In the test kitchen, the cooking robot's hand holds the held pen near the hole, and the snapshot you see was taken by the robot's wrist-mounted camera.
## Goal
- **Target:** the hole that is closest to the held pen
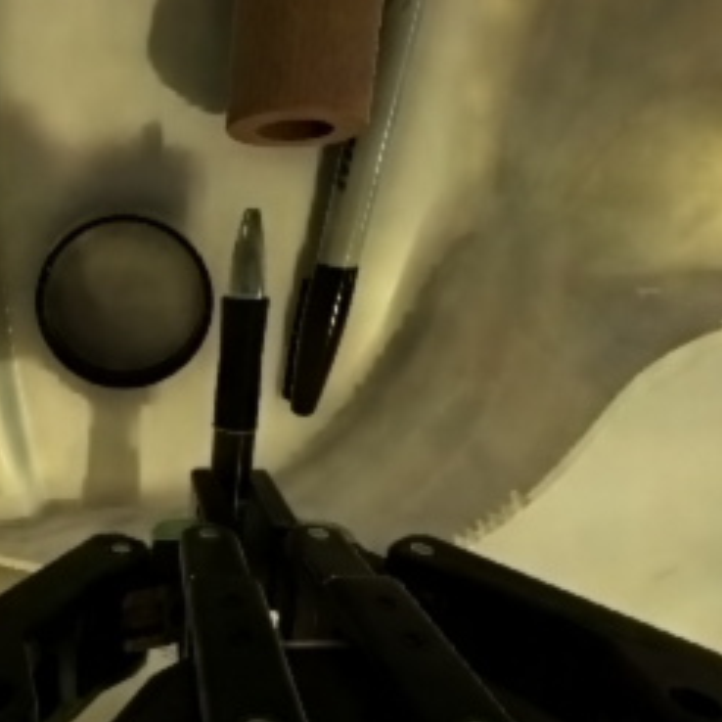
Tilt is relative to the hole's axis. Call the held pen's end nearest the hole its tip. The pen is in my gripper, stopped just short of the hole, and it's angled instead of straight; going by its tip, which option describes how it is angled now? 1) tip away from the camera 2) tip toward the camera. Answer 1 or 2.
2
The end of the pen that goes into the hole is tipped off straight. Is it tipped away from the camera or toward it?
toward
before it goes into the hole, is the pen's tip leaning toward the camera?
yes
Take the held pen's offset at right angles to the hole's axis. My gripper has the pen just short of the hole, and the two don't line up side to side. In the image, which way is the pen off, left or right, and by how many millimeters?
Left, 7.7 mm
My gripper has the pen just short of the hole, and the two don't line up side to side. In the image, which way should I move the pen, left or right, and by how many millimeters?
Right, 7.7 mm
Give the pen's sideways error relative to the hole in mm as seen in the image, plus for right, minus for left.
-7.7 mm
